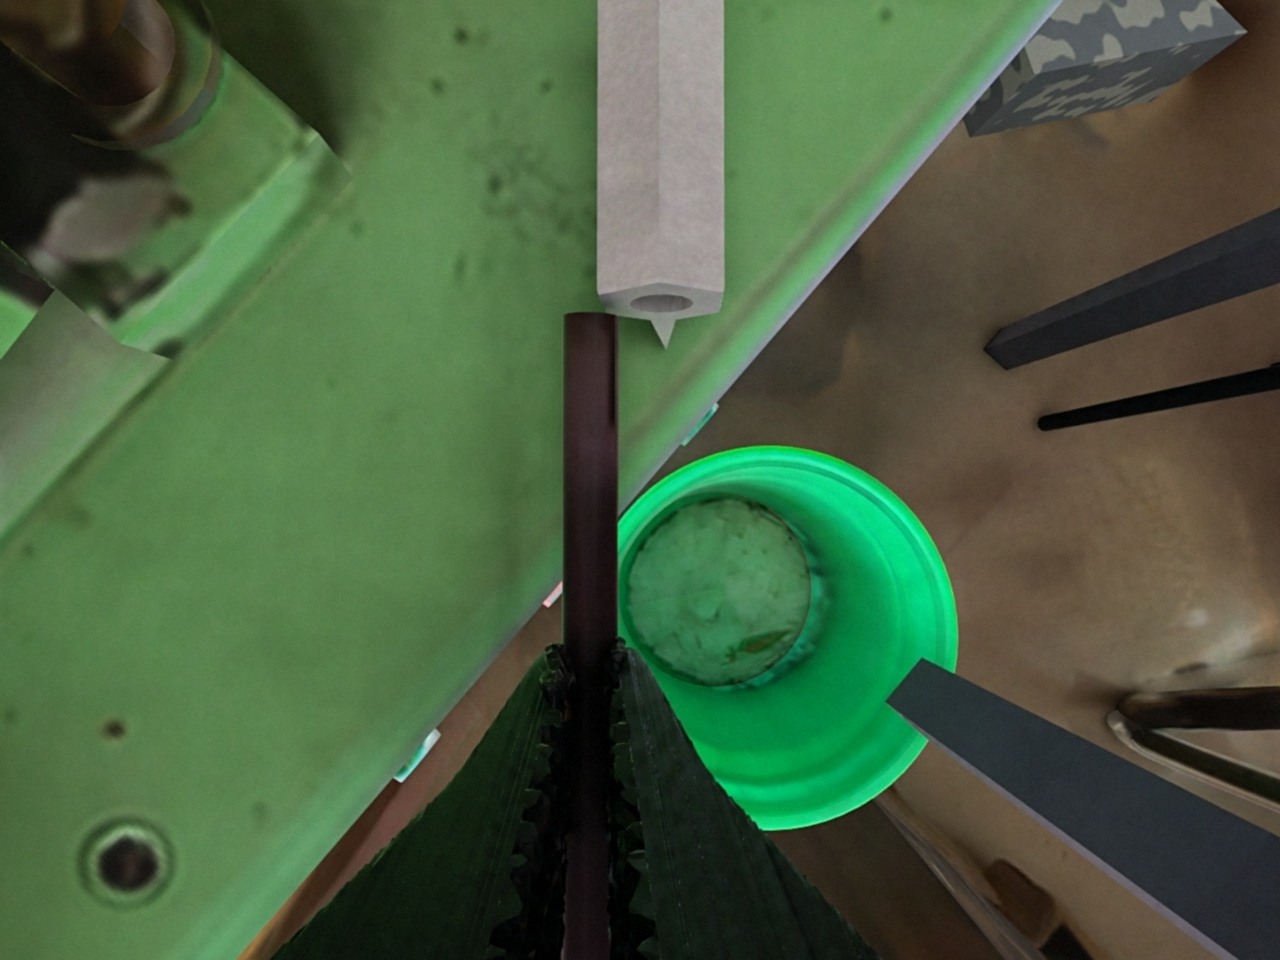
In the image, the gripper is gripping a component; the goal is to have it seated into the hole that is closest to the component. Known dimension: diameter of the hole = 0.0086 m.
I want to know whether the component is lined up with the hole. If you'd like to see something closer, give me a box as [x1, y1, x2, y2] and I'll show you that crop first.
[440, 270, 770, 600]
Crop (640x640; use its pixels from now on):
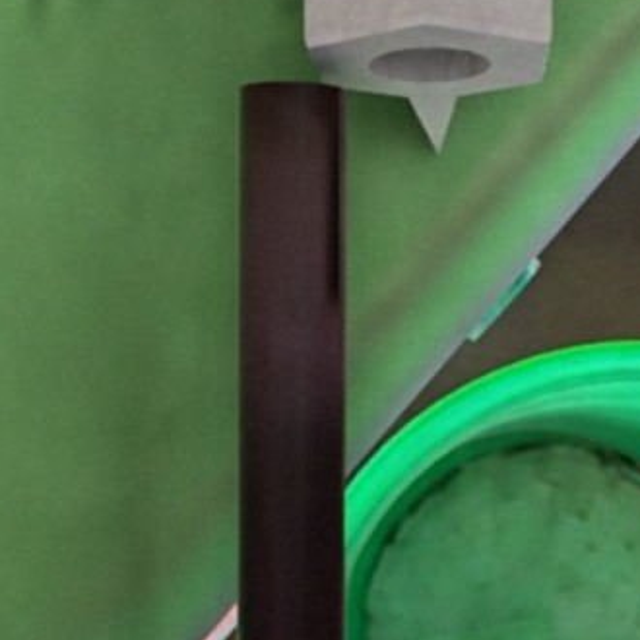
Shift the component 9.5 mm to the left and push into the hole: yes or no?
No. That move goes the wrong way. Tilt the component's back end 5° nearer to the camera, pivoting on its leading end. Shift the component 9.5 mm to the right. Then guide it straight in.
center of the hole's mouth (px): [429, 65]
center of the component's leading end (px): [292, 90]
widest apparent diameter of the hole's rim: 124 px
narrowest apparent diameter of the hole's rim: 35 px
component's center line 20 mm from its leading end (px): [291, 380]
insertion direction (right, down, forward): [0.00, -1.00, 0.02]
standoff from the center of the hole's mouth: 1.9 mm
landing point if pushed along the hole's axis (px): [292, 63]
